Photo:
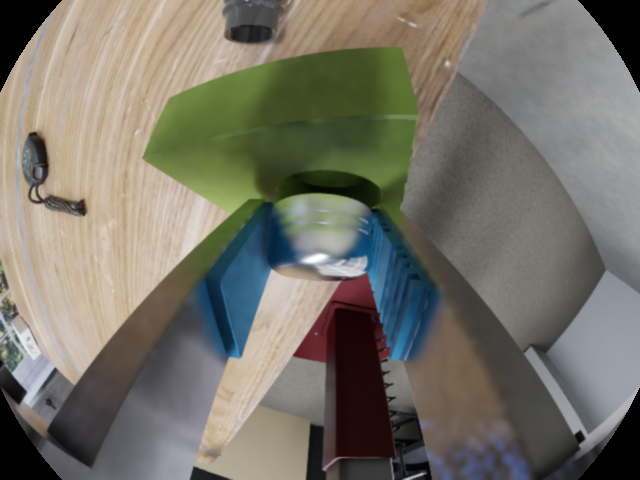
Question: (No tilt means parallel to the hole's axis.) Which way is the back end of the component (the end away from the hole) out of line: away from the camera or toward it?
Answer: Toward it

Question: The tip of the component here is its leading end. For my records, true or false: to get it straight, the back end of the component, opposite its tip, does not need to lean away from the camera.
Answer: False

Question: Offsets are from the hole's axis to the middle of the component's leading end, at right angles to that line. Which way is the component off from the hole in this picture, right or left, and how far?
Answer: Left, 2 mm

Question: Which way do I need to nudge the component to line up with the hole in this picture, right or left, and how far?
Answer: Right, 2 mm

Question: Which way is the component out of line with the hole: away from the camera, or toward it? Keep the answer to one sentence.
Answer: It is out of line toward the camera.

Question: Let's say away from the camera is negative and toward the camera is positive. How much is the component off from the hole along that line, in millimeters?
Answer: +3 mm
